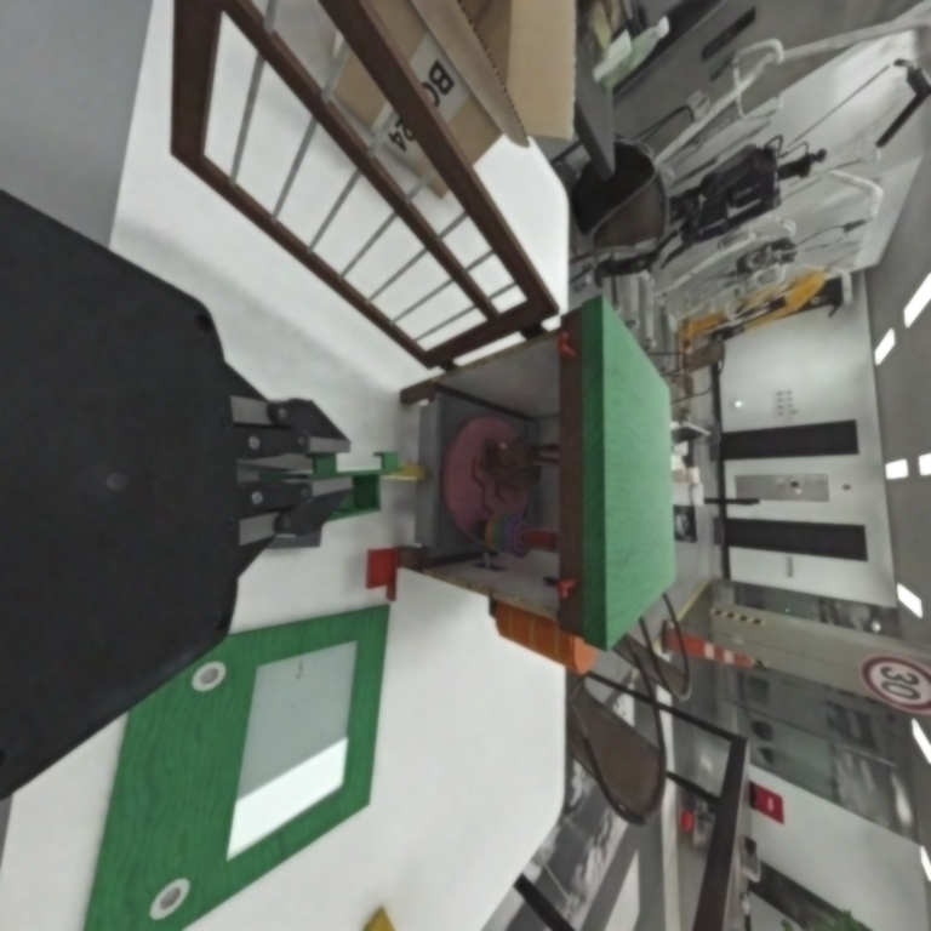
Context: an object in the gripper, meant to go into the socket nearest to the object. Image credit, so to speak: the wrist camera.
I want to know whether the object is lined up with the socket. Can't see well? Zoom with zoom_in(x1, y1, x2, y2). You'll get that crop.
zoom_in(90, 340, 420, 670)
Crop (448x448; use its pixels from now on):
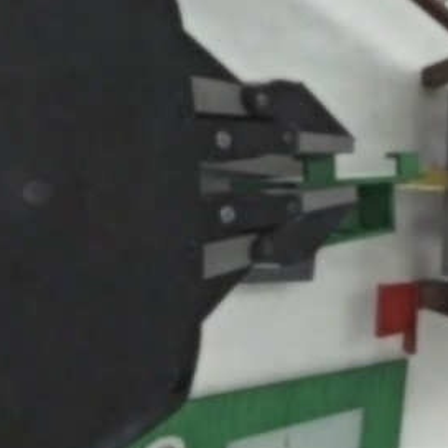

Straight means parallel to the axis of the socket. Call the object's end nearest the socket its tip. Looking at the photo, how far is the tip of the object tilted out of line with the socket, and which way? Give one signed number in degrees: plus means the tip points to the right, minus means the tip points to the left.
-12°

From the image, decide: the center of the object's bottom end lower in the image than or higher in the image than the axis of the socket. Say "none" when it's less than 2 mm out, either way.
none

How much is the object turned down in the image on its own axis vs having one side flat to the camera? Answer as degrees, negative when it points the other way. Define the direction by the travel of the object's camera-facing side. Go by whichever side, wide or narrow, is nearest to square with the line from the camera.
11

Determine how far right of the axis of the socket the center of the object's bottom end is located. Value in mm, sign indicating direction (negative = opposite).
30.2

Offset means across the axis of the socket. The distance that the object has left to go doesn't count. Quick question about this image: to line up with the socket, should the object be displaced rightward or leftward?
It should be displaced leftward.

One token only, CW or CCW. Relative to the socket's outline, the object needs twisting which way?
CW

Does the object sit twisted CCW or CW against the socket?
It sits twisted 11° CCW.

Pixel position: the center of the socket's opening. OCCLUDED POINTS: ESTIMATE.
(218, 205)

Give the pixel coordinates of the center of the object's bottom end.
(303, 207)

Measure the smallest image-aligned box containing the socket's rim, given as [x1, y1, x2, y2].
[112, 157, 298, 244]

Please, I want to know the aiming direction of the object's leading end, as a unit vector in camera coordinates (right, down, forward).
[-0.83, 0.01, 0.55]

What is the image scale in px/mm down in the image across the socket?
2.0

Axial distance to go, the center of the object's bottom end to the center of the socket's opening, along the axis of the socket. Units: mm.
Unclear when looking along the axis: roughly 10 to 36 mm. A look from the side would settle it.

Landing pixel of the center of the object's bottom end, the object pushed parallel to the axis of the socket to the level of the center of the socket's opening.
(285, 206)

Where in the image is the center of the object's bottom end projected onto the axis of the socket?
(231, 206)
